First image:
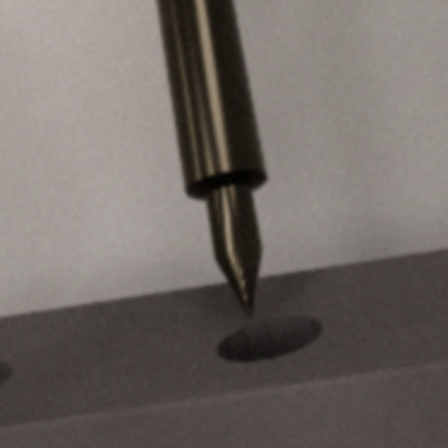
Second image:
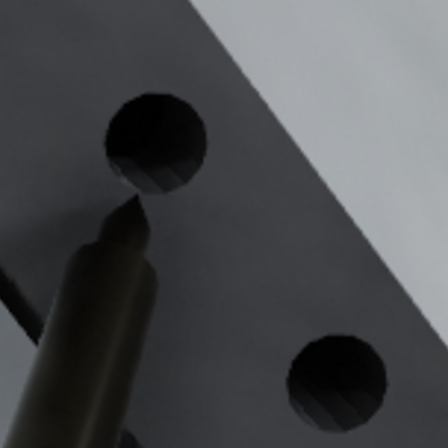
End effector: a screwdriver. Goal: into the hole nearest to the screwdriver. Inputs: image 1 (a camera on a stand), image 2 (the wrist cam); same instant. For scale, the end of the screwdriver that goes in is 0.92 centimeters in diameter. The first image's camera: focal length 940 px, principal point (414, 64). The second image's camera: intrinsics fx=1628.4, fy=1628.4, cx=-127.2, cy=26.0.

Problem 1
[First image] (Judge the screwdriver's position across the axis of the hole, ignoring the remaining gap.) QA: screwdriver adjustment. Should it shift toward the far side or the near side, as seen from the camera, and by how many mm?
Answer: Near side, 5 mm
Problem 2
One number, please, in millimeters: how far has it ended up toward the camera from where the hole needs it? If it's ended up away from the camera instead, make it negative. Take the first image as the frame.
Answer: -5 mm
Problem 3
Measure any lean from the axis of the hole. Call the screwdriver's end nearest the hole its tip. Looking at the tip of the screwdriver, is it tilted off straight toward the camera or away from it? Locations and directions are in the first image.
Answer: Toward
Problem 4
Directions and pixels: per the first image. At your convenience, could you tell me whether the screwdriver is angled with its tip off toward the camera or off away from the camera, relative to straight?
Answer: Toward
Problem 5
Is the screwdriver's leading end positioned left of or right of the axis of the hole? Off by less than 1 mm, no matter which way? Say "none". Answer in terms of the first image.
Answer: left
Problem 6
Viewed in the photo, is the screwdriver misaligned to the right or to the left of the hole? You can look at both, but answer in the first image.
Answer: Left
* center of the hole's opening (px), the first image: (270, 338)
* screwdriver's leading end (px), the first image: (250, 320)
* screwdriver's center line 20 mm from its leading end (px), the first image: (220, 144)
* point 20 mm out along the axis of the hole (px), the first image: (233, 142)
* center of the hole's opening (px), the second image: (156, 143)
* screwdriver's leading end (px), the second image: (137, 193)
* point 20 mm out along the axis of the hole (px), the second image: (199, 179)
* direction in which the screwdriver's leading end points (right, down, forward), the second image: [0.30, -0.47, 0.83]
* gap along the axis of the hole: 0 mm
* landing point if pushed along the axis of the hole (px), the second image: (136, 192)
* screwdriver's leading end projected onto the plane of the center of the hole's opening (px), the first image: (251, 324)
